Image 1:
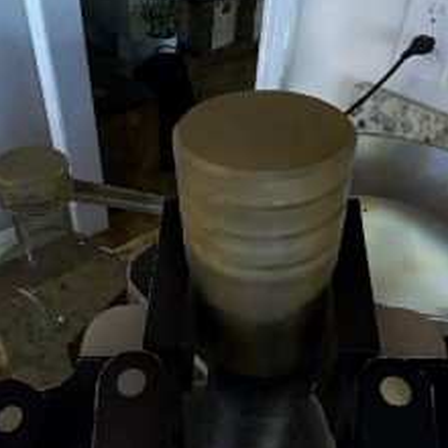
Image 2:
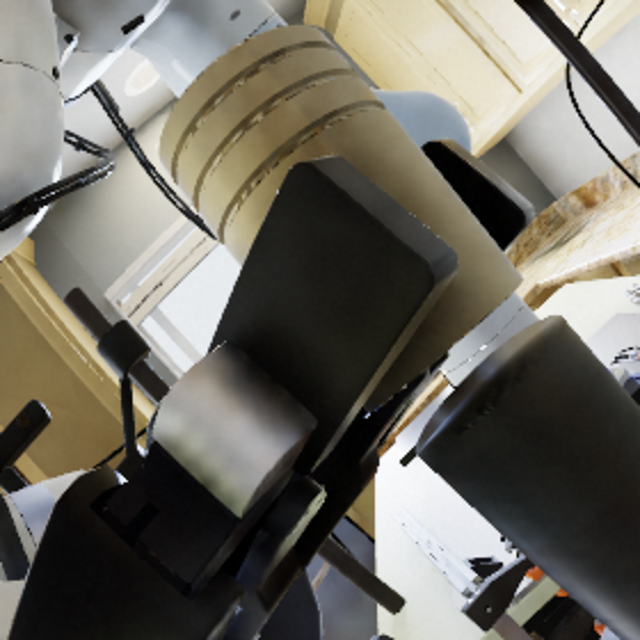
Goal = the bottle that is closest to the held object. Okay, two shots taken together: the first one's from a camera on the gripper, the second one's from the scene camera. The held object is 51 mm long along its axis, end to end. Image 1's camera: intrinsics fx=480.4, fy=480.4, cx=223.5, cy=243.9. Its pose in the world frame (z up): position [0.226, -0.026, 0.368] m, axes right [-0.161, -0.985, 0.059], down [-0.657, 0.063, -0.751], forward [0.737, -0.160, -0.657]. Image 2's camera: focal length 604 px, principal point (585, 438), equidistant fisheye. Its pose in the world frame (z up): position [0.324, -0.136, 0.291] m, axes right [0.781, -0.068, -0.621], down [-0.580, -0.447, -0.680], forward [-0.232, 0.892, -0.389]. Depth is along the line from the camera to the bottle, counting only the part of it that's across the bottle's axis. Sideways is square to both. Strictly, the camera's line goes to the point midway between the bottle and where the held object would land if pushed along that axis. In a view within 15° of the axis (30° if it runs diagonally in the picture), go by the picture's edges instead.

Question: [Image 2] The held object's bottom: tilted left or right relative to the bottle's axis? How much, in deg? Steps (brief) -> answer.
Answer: Bottom at (445, 345)
50 mm back along its center line: (244, 102)
If it were straight, that would be at (225, 105)
The difference has a component of 16.6 px right
At about 6.84 px/mm, that's 16.6 / 6.84 = 2.4 mm
Its back end leans asin(2.4 / 50) = 3° that way, so its bottom points left
So: 3 degrees left
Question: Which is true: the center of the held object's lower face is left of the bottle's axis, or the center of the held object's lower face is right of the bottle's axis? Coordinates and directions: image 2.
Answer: left
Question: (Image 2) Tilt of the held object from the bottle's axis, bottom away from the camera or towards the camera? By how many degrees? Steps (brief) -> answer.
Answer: If it were straight, the held object would be seen about 83° from end-on
It's seen about 87° from end-on
Its back end leans 87 - 83 = 4° away from the camera, so its bottom points towards the camera
So: 4 degrees towards
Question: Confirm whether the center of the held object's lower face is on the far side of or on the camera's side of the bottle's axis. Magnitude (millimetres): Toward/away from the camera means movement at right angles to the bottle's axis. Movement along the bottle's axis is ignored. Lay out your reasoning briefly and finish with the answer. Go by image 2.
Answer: Image 2: bottom at (445, 345), bottle at (486, 382)
Image 1: bottom at (259, 323), bottle at (267, 335)
Let g be the gap along the axis, d the offset away from image 2's camera, and s the offset to the right in image 2
s ≈ -0.6 mm
In image 2 it looks 8.2 mm out along the axis: 0.98 g + 0.22 d = 8.2
In image 1 it looks -2.5 mm across the axis (right is positive): -0.77 d - 0.64 s = -2.5
Solving: g = 7.5 mm, d = 3.7 mm
So: 3.7 mm to the far side
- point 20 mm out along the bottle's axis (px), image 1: (277, 279)
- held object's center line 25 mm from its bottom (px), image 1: (261, 243)
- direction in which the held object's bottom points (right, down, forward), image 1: [0.03, 0.76, 0.65]
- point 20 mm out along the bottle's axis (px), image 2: (390, 280)
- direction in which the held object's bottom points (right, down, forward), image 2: [0.61, 0.73, 0.31]
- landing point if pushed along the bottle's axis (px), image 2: (479, 381)
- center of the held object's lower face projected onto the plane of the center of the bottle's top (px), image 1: (255, 342)
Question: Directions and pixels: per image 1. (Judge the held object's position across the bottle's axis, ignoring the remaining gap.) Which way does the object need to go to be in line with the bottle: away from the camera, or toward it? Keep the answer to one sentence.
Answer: It needs to go away from the camera.
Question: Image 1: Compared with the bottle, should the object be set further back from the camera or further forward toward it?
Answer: Further back
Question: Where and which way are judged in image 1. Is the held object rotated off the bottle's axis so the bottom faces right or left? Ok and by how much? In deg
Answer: 5 degrees right
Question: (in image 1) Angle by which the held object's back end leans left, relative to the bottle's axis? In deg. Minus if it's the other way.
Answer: +5
